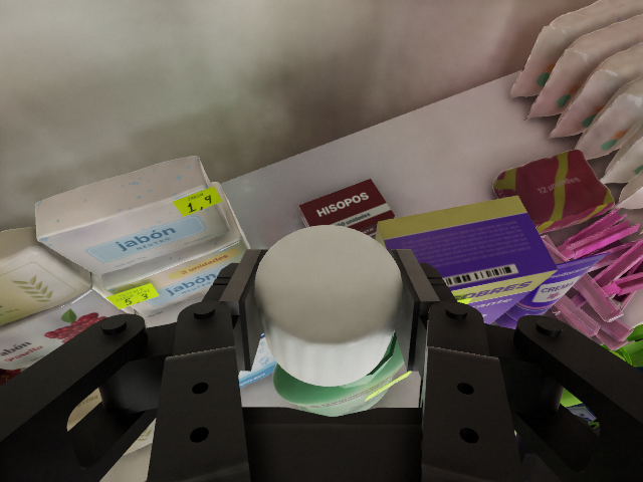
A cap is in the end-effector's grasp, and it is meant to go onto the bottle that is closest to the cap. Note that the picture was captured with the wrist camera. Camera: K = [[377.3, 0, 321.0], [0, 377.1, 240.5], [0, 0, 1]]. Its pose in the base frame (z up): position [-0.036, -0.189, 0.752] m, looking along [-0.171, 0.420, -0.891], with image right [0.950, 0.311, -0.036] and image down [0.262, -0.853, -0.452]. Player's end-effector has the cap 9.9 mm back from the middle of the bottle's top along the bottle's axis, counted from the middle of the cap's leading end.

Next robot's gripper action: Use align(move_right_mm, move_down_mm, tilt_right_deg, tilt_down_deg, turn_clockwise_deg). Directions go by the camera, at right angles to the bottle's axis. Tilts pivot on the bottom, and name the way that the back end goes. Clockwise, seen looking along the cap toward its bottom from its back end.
align(7.5, -2.0, -2, 9, 0)
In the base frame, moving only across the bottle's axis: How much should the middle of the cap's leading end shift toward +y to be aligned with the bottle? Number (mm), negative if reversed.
4.2
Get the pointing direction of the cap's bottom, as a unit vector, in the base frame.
[0.02, -0.17, -0.99]
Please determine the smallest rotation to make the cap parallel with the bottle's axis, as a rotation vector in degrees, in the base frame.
[10, 1, 0]
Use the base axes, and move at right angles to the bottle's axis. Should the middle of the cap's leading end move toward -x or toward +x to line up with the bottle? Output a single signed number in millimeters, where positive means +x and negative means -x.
6.5
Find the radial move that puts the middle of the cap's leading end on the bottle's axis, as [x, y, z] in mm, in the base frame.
[6.5, 4.2, 0.0]
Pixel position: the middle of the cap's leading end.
(327, 326)
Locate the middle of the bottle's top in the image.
(348, 327)
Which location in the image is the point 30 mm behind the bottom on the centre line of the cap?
(329, 283)
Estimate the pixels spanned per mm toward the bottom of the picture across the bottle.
2.6
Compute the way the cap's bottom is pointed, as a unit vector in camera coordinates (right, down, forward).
[0.00, 0.59, 0.81]
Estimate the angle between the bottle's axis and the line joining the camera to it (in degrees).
14°
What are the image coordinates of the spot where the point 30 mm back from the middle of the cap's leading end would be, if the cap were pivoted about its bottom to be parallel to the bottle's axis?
(325, 299)
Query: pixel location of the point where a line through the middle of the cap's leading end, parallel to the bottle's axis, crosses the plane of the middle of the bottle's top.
(328, 333)
